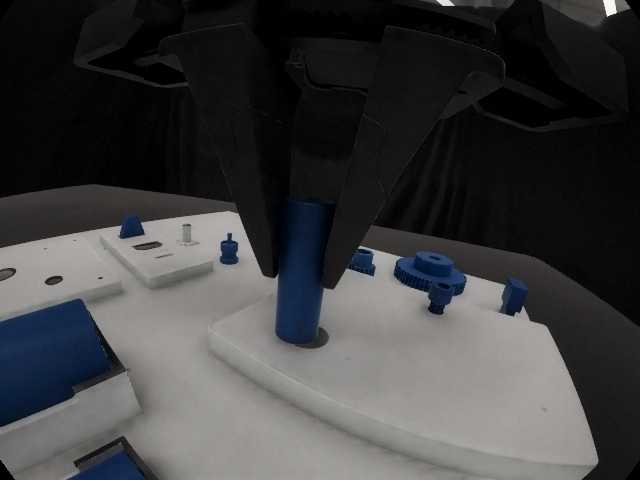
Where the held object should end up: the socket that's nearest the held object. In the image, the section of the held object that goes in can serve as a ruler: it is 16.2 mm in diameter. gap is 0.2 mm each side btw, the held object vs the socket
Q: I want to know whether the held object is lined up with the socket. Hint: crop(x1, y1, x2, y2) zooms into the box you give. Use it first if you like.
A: crop(190, 200, 420, 430)
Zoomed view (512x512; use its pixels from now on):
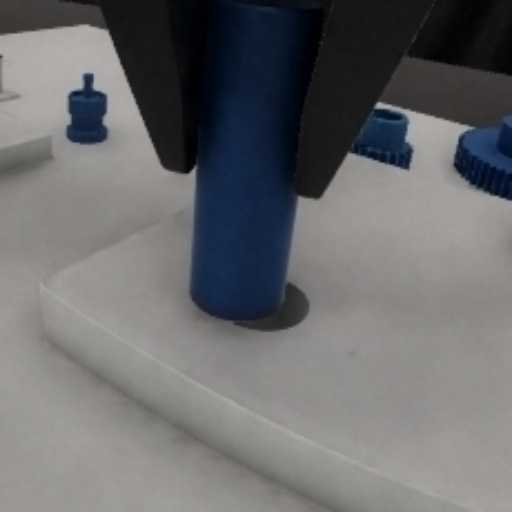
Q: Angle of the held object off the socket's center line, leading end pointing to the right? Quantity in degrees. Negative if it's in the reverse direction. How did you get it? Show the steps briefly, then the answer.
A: Leading end at (236,294)
30 mm back along its center line: (253,130)
If it were straight, that would be at (255,129)
The difference has a component of 2.0 px to the left
At about 6.68 px/mm, that's 2.0 / 6.68 = 0.3 mm
Its top leans asin(0.3 / 30) = 1° that way, so its leading end points to the right
=> 1
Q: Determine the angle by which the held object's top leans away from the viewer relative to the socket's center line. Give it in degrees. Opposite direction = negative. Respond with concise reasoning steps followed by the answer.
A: If it were straight, the held object would be seen about 55° from end-on
It's seen about 54° from end-on
Its top leans 55 - 54 = 1° toward the viewer, so its leading end points away from the viewer
=> -1
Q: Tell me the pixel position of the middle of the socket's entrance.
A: (261,300)
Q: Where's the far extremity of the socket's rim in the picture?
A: (263,274)
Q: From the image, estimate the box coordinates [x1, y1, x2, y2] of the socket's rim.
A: [212, 274, 309, 330]
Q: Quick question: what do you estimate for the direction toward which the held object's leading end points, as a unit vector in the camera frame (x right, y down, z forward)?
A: [-0.12, 0.96, 0.27]
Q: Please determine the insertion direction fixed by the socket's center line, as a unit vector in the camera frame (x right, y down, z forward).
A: [-0.13, 0.96, 0.25]
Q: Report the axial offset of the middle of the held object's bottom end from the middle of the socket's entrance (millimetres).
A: 1.7
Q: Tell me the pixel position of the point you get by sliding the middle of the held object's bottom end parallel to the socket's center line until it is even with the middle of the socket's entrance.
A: (235,302)
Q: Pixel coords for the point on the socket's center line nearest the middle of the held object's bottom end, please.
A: (262,292)
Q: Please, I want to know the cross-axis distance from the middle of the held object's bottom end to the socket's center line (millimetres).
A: 4.6
